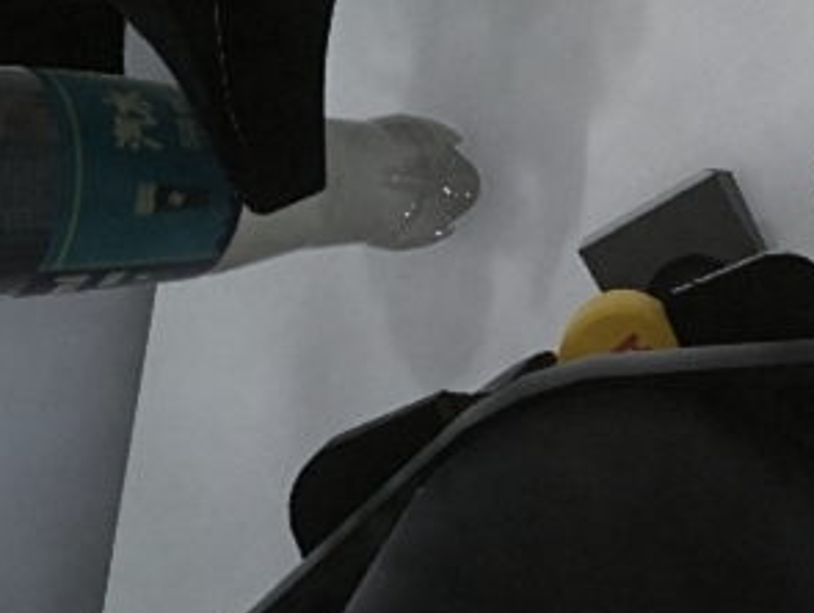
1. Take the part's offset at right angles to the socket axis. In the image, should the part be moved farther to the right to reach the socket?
Yes
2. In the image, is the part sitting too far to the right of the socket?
No
